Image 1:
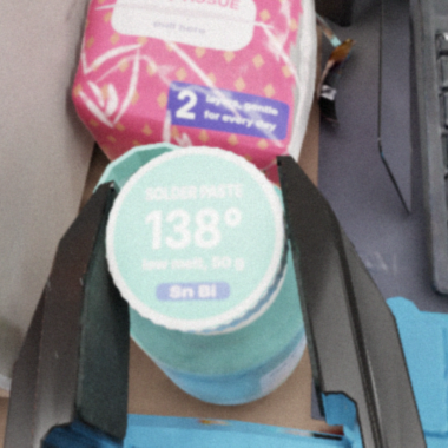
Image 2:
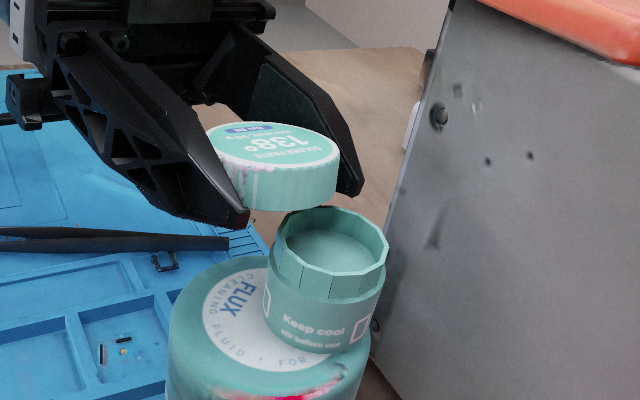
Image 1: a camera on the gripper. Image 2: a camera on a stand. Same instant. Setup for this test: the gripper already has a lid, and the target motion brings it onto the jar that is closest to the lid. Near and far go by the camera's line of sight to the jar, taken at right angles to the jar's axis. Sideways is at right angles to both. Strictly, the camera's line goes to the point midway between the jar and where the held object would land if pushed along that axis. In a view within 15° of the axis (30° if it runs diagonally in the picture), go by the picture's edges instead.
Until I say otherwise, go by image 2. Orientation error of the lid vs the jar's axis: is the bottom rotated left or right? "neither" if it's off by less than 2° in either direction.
right
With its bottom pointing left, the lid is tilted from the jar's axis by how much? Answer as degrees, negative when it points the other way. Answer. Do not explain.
-4.3
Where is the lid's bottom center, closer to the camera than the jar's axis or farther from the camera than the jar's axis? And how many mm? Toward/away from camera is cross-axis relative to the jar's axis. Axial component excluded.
3.0 mm farther
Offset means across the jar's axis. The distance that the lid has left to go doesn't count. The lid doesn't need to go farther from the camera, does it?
No, it doesn't.
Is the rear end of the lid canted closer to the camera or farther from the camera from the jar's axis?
farther
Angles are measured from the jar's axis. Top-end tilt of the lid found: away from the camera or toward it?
The top end is tilted 10.8° away from the camera.
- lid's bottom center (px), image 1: [203, 242]
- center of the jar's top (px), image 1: [154, 198]
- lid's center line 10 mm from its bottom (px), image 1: [195, 234]
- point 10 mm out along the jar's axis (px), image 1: [147, 181]
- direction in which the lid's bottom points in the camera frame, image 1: [0.13, 0.35, 0.93]
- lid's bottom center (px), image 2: [267, 183]
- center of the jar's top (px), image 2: [333, 238]
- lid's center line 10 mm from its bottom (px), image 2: [270, 149]
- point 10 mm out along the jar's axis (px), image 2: [340, 209]
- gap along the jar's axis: 11.9 mm
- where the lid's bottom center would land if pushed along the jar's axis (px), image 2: [262, 217]
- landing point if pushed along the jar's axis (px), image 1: [208, 259]
